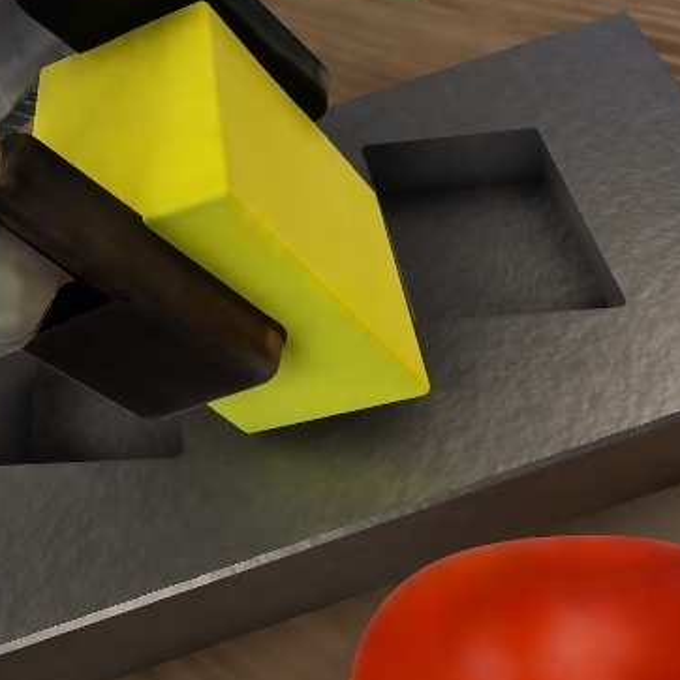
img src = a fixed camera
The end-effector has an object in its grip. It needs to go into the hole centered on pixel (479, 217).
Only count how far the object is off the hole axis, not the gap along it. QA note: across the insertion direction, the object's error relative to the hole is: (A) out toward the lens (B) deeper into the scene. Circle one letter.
A
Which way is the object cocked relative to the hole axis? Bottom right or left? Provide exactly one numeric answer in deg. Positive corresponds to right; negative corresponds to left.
+17
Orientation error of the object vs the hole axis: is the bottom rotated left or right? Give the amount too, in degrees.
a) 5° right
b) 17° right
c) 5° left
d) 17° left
b
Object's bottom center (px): (316, 307)
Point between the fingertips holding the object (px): (256, 241)
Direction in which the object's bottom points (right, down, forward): [0.47, 0.57, 0.67]
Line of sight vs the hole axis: 45°
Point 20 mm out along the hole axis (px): (454, 118)
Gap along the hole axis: 0.0049 m
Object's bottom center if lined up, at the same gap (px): (473, 194)
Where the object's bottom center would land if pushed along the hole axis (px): (326, 328)
